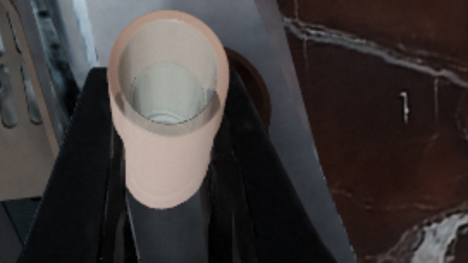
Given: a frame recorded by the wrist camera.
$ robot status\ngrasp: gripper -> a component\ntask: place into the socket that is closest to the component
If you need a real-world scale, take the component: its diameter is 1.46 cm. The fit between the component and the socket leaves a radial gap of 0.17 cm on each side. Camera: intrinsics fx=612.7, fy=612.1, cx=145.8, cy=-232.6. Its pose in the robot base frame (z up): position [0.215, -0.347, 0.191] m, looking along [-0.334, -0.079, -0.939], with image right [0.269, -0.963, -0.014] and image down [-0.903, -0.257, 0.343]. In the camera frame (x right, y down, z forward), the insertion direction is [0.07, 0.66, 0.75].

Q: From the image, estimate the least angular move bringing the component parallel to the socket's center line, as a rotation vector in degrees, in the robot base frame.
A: [0, -5, 3]
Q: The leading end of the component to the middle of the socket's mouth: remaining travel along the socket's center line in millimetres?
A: Can't tell exactly when looking along the axis: probably 3 to 17 mm. A side view would help.
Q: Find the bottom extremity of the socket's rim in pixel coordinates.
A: [215, 164]
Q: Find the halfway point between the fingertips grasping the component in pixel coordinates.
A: [162, 92]
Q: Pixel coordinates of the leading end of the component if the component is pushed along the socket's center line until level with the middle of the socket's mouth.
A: [166, 165]
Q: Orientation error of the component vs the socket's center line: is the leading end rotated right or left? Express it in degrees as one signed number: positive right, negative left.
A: -3.7
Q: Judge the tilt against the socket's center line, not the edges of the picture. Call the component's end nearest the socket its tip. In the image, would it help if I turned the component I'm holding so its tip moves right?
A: Yes
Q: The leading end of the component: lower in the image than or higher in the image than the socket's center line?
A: Lower
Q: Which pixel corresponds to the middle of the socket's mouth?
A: [211, 103]
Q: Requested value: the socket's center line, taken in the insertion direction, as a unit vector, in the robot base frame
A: [-0.83, -0.30, -0.48]
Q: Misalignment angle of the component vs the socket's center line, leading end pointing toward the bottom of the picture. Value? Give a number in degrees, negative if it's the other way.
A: 4.8
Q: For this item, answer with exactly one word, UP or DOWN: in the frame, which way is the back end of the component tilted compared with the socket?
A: UP
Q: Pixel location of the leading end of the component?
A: [163, 154]
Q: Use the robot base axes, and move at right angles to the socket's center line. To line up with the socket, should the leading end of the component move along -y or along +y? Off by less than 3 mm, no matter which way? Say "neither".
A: -y
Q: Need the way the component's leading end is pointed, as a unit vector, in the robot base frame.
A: [-0.88, -0.25, -0.40]
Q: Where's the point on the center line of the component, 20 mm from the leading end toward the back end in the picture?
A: [166, 112]
